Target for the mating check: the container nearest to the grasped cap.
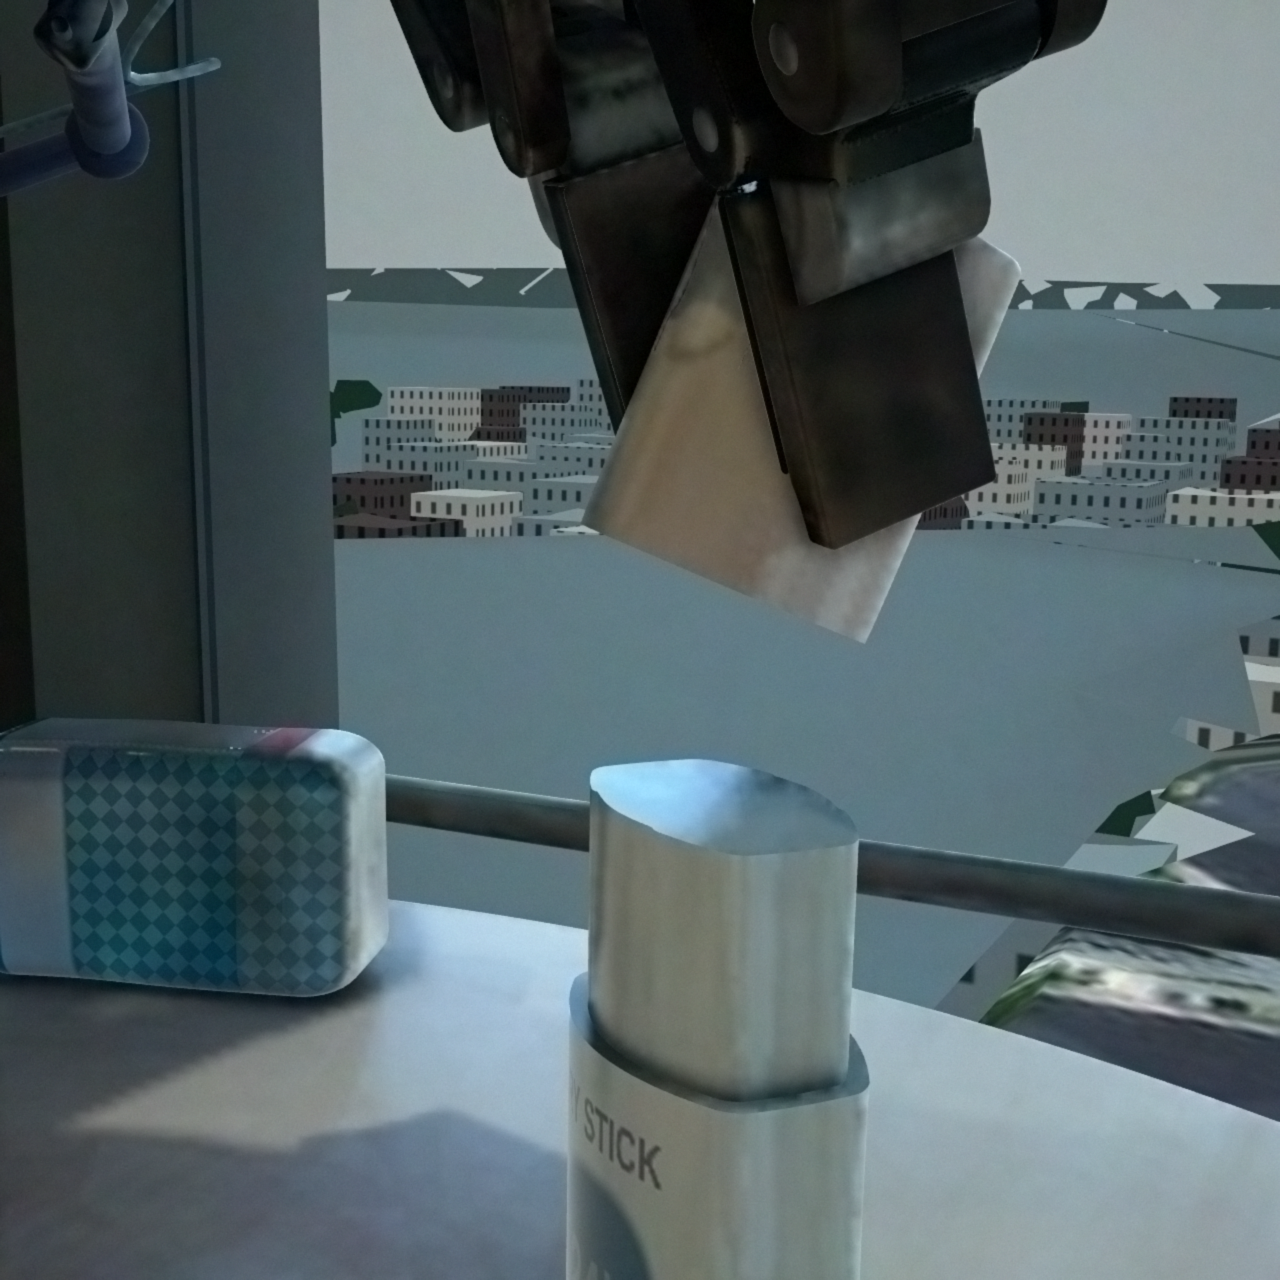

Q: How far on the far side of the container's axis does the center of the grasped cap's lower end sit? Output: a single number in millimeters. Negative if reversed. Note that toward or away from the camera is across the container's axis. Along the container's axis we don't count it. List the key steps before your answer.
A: Lower end at (713, 582), container at (716, 799)
Gap along the axis ≈ 23.7 mm
Pushed straight on, it lands at (708, 778)
Its miss has a component of 20.0 px further from the camera
Scale that way ≈ 2.12 px/mm
Offset = 20.0 / 2.12 = 9.4 mm
=> +9.4

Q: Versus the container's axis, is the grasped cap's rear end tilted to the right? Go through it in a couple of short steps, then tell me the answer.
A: Lower end at (713, 582)
10 mm back along its center line: (746, 503)
If it were straight, that would be at (715, 496)
The difference has a component of 31.5 px to the right
At about 8.6 px/mm, that's 31.5 / 8.6 = 3.7 mm
Its rear end leans asin(3.7 / 10) = 22° that way, so its lower end points to the left
=> Yes

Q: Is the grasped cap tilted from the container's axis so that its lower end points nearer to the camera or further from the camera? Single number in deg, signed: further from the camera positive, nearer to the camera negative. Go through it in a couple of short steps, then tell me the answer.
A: If it were straight, the grasped cap would be seen about 83° from end-on
It's seen about 89° from end-on
Its rear end leans 89 - 83 = 6° further from the camera, so its lower end points nearer to the camera
=> -6

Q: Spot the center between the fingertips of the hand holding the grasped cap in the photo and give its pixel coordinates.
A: (793, 484)

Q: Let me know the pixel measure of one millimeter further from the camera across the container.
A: 2.2

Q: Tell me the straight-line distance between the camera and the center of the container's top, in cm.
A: 19.4 cm

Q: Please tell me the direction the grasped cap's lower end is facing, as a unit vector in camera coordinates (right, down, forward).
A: [-0.39, 0.92, 0.07]
